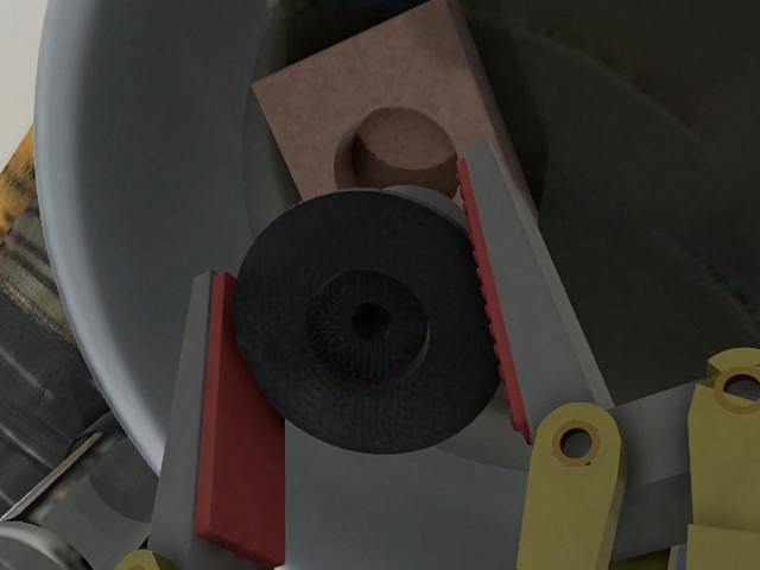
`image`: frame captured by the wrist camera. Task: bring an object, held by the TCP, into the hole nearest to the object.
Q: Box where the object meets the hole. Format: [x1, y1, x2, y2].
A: [300, 20, 650, 370]
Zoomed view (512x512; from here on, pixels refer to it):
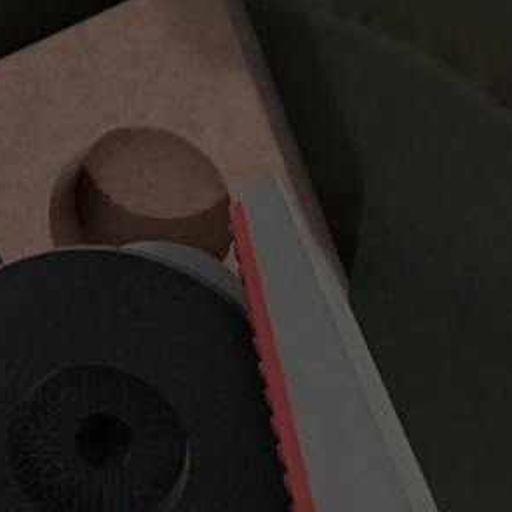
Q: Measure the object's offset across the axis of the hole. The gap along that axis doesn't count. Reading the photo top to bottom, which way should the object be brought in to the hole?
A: Toward the top
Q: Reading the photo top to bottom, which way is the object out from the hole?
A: Toward the bottom
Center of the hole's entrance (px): [139, 221]
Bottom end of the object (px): [158, 349]
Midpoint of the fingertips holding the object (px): [85, 327]
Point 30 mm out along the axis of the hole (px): [110, 250]
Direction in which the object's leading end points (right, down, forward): [0.21, -0.33, 0.92]
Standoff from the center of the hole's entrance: 74 mm
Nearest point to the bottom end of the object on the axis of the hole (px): [51, 308]
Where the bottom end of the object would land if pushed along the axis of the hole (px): [217, 250]
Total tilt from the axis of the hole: 0°
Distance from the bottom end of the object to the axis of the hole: 19 mm
